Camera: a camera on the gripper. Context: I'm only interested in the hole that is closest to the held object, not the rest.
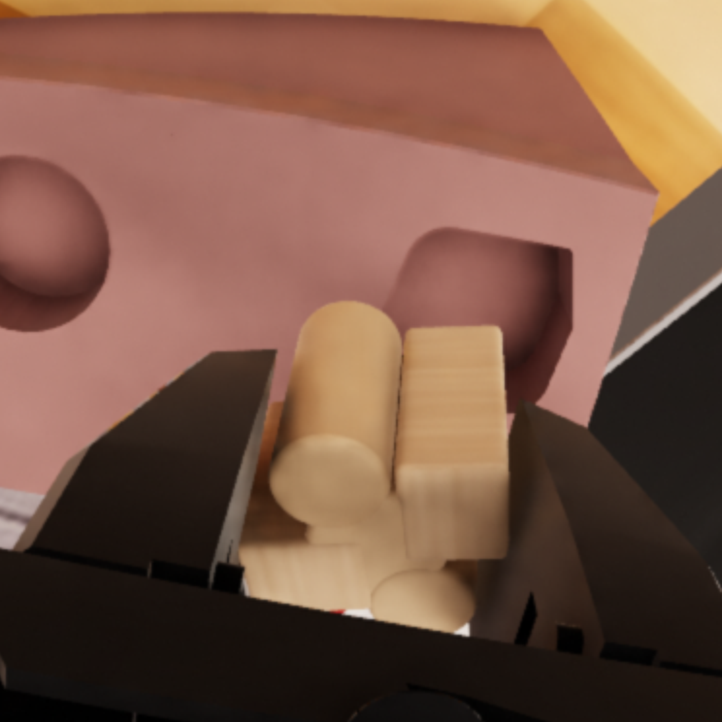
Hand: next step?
Swing the held object's back end 4° to the right and 10° toward the viewer, pivoting on its leading end. Move the held object 12.8 mm to the right and 3.7 mm away from the viewer. Then guide it straight in.
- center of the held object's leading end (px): (386, 398)
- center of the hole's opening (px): (475, 321)
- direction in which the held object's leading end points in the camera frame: [0.06, -0.67, 0.74]
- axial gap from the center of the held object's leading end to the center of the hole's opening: 31.2 mm
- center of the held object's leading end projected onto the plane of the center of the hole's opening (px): (388, 306)
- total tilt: 10°
